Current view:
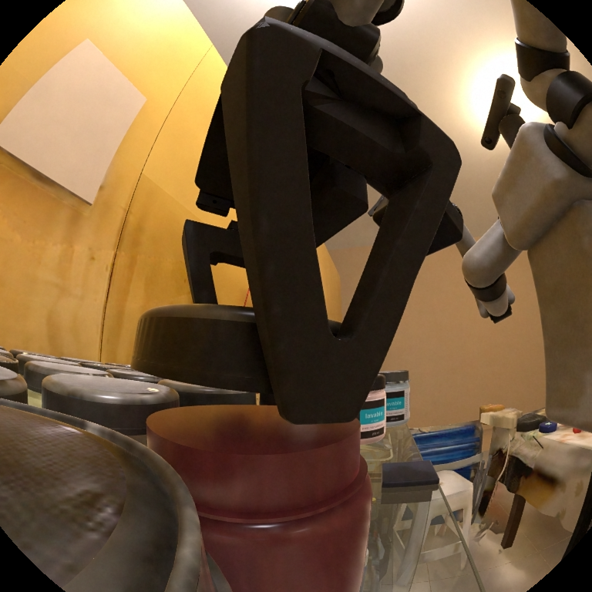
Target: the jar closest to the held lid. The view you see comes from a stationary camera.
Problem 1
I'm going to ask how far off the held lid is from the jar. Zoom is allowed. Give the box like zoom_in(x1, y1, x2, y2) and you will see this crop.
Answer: zoom_in(80, 230, 440, 590)
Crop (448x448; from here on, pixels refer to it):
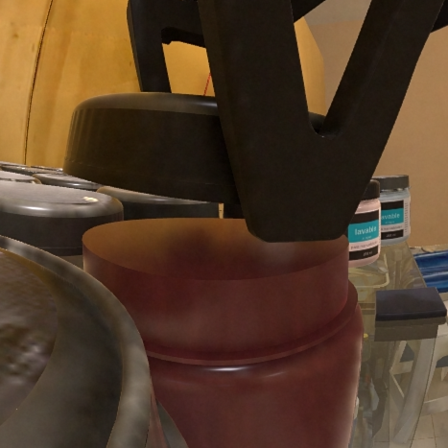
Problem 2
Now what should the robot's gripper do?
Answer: Tilt the held lid's rear end 4° left, pivoting on its bottom. Move the held lid 0.6 mm right and 0.8 mm closer to the camera. Then push it straight on.
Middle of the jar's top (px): (215, 237)
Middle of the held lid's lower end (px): (212, 189)
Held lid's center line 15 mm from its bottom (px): (218, 127)
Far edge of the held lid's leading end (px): (213, 184)
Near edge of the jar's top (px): (217, 281)
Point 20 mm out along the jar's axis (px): (215, 154)
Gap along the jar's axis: 11.6 mm
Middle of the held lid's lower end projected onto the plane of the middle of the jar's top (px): (212, 236)
